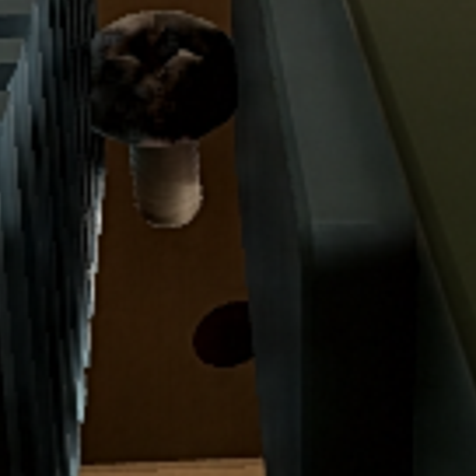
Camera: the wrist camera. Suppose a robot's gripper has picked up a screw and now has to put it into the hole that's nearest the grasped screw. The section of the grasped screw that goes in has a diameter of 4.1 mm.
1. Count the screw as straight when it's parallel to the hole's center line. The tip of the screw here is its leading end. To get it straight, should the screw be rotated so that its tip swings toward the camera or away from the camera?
Toward the camera
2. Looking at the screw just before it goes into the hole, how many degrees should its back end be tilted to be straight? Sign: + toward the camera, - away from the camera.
-9.0°
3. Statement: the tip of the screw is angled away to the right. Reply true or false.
false
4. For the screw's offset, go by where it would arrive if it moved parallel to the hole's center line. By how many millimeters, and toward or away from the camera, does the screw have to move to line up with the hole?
2.4 mm away from the camera.
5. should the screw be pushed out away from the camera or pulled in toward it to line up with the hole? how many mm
pushed out away from the camera, 2.4 mm
